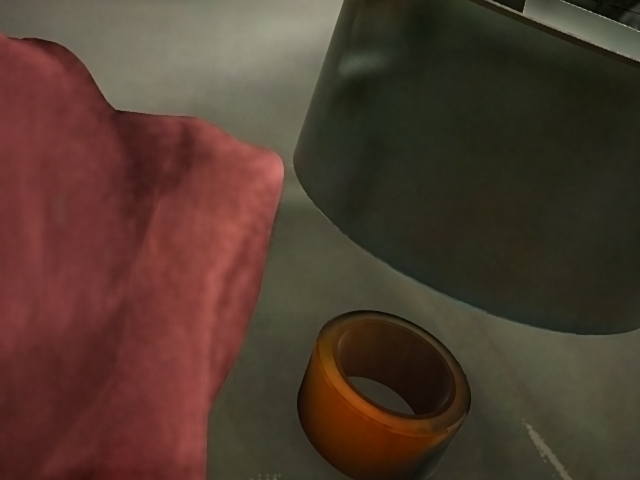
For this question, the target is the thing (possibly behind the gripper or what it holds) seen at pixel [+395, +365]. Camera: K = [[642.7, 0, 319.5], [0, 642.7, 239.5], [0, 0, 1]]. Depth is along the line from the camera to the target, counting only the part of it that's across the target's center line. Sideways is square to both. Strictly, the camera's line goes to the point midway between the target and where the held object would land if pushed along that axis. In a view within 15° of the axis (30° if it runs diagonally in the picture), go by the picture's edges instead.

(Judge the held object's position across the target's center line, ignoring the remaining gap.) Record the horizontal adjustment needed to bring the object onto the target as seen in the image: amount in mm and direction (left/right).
1.9 mm left
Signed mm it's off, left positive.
-1.9 mm
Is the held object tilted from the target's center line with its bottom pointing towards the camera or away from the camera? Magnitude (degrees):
Towards, 4°
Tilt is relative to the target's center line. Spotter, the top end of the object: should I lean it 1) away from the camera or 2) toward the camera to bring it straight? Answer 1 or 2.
2
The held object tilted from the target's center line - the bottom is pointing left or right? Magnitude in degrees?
Left, 2°
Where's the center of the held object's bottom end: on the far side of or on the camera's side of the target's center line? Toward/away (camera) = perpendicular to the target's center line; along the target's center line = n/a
Camera's side
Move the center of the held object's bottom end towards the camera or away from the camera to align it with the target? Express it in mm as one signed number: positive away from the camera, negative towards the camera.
+4.0
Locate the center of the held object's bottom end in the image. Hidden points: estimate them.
(473, 213)
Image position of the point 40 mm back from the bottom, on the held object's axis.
(558, 43)
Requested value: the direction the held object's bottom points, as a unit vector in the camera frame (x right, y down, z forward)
[-0.31, 0.82, 0.47]
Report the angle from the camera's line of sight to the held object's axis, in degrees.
69°
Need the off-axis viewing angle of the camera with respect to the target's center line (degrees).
50°
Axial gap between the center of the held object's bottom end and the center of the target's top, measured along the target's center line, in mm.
54.0 mm
